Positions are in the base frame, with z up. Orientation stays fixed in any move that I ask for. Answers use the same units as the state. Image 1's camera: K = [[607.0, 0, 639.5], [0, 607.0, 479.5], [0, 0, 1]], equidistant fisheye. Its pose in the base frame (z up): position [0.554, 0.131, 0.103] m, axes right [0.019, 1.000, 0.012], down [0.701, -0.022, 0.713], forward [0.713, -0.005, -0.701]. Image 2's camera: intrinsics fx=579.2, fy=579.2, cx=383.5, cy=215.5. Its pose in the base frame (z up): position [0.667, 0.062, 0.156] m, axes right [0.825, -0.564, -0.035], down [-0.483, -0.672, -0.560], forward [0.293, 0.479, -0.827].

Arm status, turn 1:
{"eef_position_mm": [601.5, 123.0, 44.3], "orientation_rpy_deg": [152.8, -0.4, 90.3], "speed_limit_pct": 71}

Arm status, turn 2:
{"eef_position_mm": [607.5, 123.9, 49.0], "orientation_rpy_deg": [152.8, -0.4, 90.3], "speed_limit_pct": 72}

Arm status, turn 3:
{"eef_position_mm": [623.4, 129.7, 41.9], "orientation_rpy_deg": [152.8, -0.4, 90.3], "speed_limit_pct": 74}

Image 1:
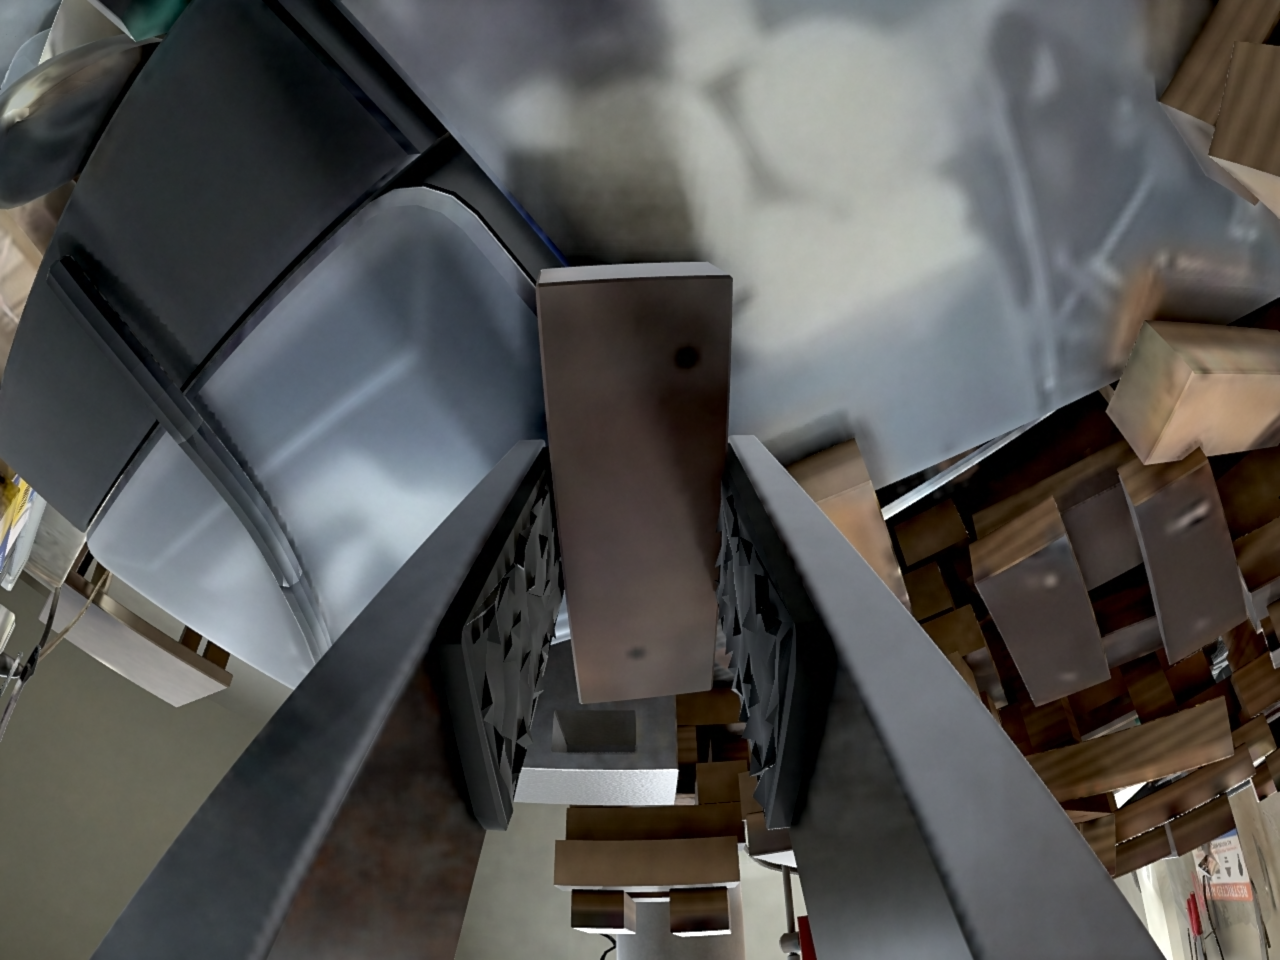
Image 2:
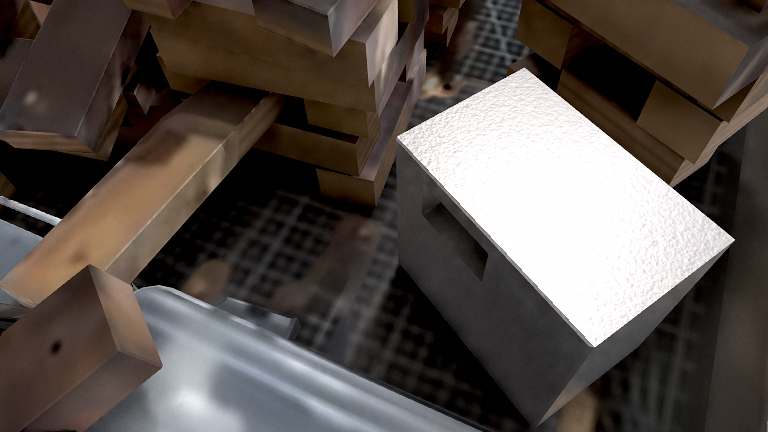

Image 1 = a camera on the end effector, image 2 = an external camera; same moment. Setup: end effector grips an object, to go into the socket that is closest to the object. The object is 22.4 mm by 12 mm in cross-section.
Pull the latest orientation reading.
[152.8, -0.4, 90.3]

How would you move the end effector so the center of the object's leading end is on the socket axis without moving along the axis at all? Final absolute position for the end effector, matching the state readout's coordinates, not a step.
[623.4, 115.2, 26.5]

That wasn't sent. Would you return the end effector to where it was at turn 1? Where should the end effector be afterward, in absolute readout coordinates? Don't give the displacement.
[601.5, 123.0, 44.3]
